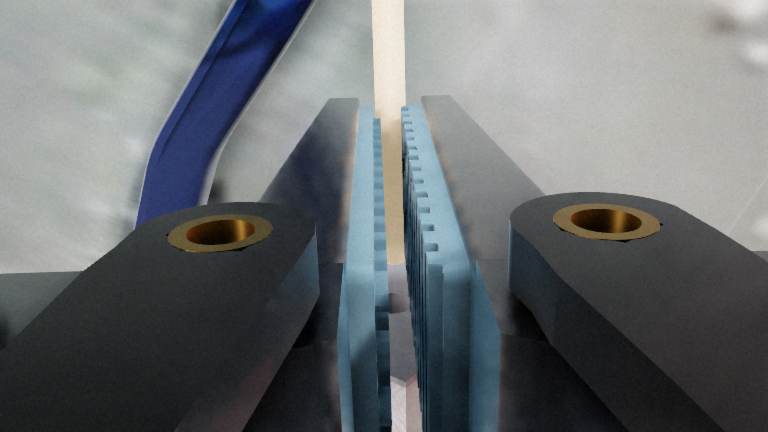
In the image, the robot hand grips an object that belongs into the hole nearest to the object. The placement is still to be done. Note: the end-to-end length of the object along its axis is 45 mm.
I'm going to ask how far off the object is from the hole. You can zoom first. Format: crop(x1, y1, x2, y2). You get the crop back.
crop(210, 10, 570, 370)
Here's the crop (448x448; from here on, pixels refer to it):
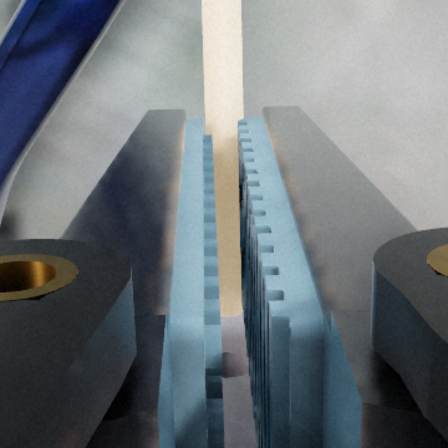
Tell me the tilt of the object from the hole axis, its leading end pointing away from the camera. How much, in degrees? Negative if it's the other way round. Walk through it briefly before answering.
If it were straight, the object would be seen about 65° from end-on
It's seen about 69° from end-on
Its tail end leans 69 - 65 = 4° away from the camera, so its leading end points toward the camera
So: -4
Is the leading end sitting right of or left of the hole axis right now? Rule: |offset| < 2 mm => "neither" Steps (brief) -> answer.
Leading end at (229, 313), hole at (226, 364)
Gap along the axis ≈ 5.9 mm
Pushed straight in, it lands at (229, 354)
Its miss has a component of 3.2 px right
Scale that way ≈ 7.87 px/mm
Offset = 3.2 / 7.87 = 0.4 mm
So: neither
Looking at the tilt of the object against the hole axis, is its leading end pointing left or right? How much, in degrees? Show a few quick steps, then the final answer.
Leading end at (229, 313)
30 mm back along its center line: (223, 71)
If it were straight, that would be at (227, 74)
The difference has a component of 3.9 px left
At about 8.67 px/mm, that's 3.9 / 8.67 = 0.4 mm
Its tail end leans asin(0.4 / 30) = 1° that way, so its leading end points right
So: 1° right
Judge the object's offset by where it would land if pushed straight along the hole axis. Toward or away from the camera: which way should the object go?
Toward the camera
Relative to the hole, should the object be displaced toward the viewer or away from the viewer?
Toward the viewer
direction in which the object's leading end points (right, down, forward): [0.03, 0.95, 0.30]
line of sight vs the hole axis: 62°
